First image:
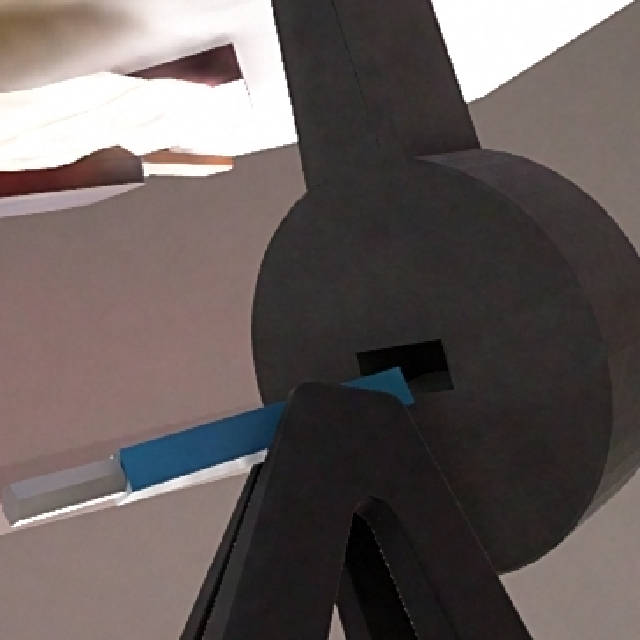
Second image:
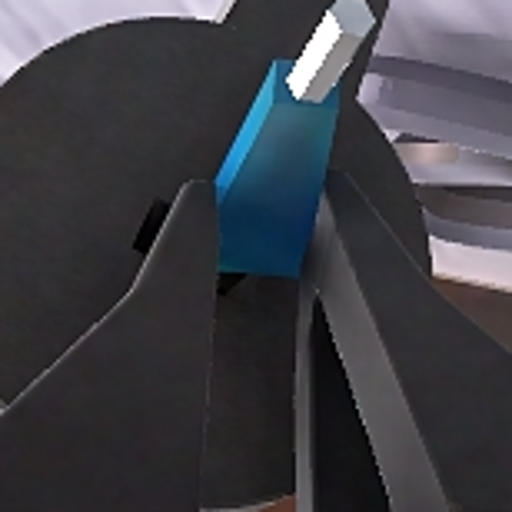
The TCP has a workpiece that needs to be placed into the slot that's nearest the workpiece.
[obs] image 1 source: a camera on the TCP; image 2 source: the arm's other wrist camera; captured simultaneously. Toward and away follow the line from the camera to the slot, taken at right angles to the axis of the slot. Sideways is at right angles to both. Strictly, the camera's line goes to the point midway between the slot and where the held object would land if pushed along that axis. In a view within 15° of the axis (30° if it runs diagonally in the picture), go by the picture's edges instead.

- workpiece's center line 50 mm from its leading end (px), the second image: (333, 28)
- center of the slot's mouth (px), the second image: (201, 252)
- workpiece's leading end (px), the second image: (246, 256)
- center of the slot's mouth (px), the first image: (402, 370)
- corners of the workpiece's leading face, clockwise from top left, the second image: (191, 229), (304, 245), (302, 283), (187, 267)
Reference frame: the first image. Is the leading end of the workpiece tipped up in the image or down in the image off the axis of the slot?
down
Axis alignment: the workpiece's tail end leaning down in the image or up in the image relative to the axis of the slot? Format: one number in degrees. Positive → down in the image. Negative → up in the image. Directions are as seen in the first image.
-6
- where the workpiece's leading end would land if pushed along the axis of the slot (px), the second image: (220, 278)
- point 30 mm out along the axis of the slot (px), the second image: (285, 174)
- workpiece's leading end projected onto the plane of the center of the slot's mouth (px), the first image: (425, 380)
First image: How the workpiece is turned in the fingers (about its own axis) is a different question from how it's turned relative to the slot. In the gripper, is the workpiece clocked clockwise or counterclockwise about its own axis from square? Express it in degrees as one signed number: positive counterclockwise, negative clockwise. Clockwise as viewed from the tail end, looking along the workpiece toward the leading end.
-1
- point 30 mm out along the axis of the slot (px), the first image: (263, 430)
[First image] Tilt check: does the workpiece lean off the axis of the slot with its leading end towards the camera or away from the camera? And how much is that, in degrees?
towards, 11 deg
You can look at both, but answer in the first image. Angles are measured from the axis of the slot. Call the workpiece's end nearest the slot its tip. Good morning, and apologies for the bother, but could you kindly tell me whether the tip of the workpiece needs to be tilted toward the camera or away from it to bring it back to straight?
Away
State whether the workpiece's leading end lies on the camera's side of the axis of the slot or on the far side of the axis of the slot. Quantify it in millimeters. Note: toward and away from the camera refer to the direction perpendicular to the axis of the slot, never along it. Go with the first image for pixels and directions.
camera's side, 3.0 mm
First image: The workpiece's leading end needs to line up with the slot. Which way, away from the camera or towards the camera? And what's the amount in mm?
away, 3.0 mm
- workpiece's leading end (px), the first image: (385, 398)
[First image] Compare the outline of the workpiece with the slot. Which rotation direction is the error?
Counterclockwise
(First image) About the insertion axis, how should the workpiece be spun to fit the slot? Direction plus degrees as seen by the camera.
CW 17°
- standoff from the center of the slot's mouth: 9.9 mm
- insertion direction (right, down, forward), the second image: [-0.37, 0.28, 0.88]
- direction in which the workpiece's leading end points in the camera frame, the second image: [-0.21, 0.43, 0.88]
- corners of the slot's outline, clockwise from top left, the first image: (355, 352), (441, 339), (454, 390), (367, 399)
